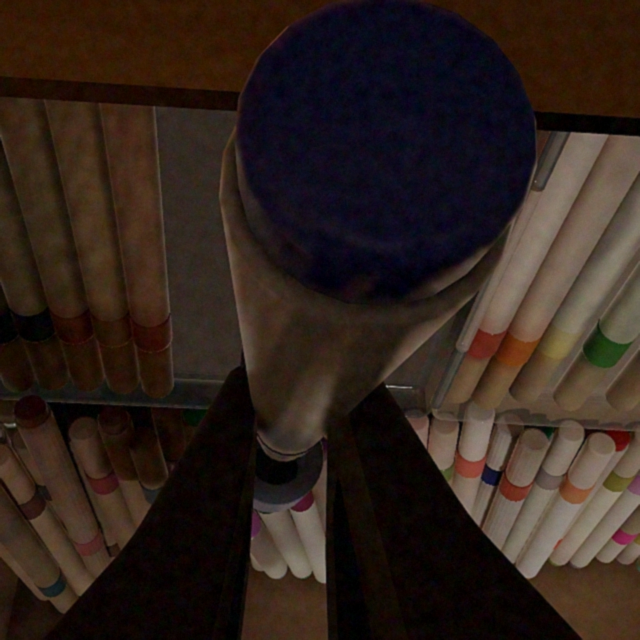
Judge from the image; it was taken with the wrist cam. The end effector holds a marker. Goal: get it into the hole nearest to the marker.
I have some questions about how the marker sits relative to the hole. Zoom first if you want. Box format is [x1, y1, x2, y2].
[220, 350, 390, 520]
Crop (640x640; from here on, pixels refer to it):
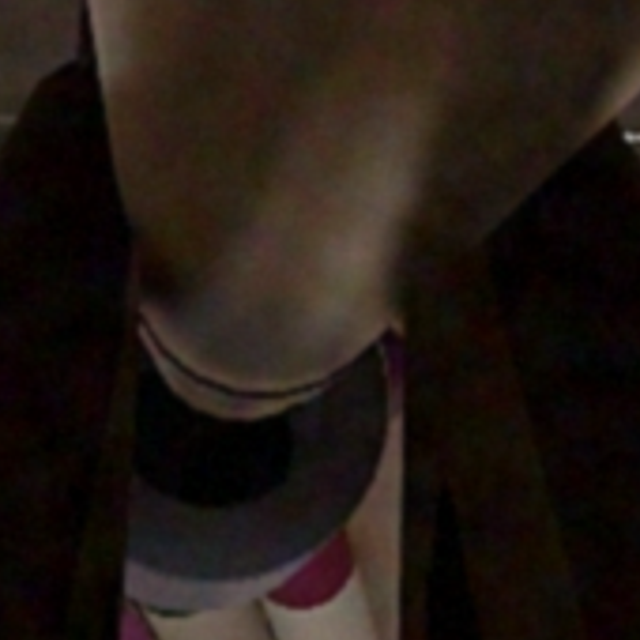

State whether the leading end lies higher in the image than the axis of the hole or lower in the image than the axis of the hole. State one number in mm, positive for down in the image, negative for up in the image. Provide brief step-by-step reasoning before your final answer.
Leading end at (241, 327), hole at (215, 400)
Gap along the axis ≈ 4.4 mm
Pushed straight in, it lands at (236, 339)
Its miss has a component of 60.9 px up in the image
Scale that way ≈ 18.41 px/mm
Offset = 60.9 / 18.41 = 3.3 mm
So: -3.3

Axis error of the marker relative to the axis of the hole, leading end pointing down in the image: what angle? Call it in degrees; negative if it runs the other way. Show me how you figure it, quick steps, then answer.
Leading end at (241, 327)
50 mm back along its center line: (276, 224)
If it were straight, that would be at (316, 112)
The difference has a component of 112.5 px down in the image
At about 27.63 px/mm, that's 112.5 / 27.63 = 4.1 mm
Its back end leans asin(4.1 / 50) = 5° that way, so its leading end points up in the image
So: -5
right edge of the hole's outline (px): (321, 401)
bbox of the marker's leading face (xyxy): [149, 236, 332, 420]
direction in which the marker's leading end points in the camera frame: [-0.07, 0.23, 0.97]
